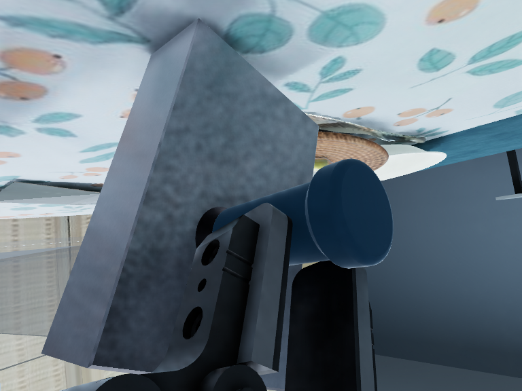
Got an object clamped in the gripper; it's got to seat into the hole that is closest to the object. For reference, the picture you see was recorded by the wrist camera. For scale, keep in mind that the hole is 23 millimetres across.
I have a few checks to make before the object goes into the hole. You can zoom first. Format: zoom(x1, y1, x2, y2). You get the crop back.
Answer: zoom(140, 80, 450, 390)
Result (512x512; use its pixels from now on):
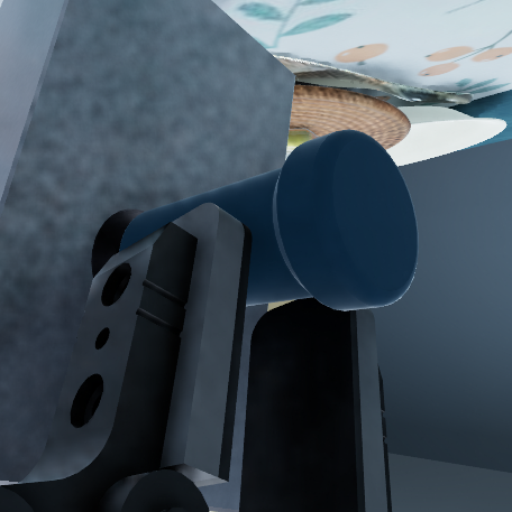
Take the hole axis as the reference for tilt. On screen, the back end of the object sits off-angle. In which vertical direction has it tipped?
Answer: Up
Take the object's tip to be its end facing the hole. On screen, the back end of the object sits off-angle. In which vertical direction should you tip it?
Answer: Down
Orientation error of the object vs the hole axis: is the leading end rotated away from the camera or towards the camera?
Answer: Away
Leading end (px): (161, 262)
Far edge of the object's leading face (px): (199, 257)
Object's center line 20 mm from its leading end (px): (234, 245)
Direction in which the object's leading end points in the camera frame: [-0.69, 0.23, 0.68]
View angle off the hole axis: 41°
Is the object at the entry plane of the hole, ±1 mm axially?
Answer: No
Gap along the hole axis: 0.0070 m
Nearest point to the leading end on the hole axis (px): (160, 260)
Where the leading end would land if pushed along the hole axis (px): (138, 265)
